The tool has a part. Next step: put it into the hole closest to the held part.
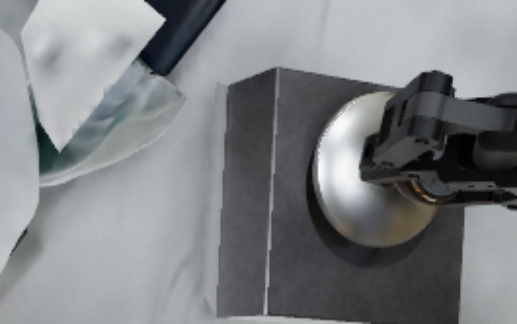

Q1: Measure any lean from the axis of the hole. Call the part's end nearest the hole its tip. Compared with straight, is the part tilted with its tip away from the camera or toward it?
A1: It's tilted with its tip away from the camera.
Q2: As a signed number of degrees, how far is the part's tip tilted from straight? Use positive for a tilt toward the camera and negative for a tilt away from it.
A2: -6°
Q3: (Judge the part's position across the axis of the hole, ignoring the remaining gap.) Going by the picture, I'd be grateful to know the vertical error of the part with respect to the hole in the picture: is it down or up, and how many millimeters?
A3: Up, 8 mm
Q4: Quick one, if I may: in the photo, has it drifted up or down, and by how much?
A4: Up, 8 mm
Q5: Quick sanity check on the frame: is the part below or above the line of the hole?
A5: Above
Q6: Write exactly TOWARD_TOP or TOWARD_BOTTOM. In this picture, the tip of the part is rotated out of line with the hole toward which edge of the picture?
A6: TOWARD_TOP
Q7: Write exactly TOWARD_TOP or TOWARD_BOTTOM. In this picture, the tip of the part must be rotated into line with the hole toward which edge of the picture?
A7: TOWARD_BOTTOM
